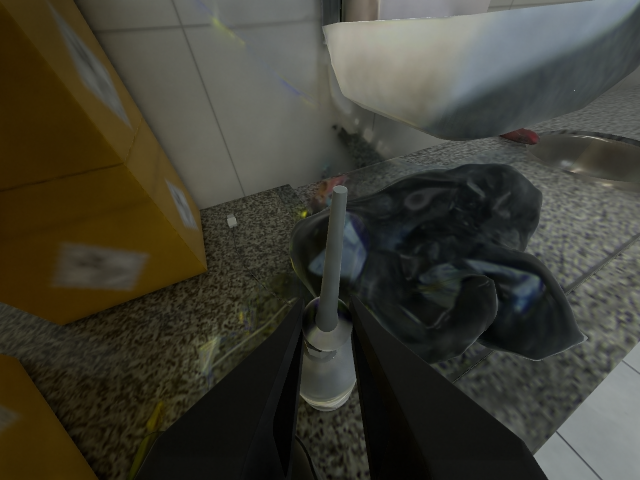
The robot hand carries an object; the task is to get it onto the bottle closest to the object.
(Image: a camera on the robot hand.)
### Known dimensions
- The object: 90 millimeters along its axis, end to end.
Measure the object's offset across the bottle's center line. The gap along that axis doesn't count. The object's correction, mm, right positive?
-5 mm
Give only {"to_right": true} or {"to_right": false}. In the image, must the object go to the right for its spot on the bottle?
{"to_right": false}
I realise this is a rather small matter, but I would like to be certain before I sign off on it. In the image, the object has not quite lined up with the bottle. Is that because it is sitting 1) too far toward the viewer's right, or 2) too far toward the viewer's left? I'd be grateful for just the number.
1
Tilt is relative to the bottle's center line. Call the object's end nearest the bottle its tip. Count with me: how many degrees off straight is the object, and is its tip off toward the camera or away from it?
13.8 degrees, away from the camera.
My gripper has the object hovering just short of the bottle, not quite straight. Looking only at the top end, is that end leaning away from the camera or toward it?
Toward the camera.
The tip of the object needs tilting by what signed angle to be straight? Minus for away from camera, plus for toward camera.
+13.8°
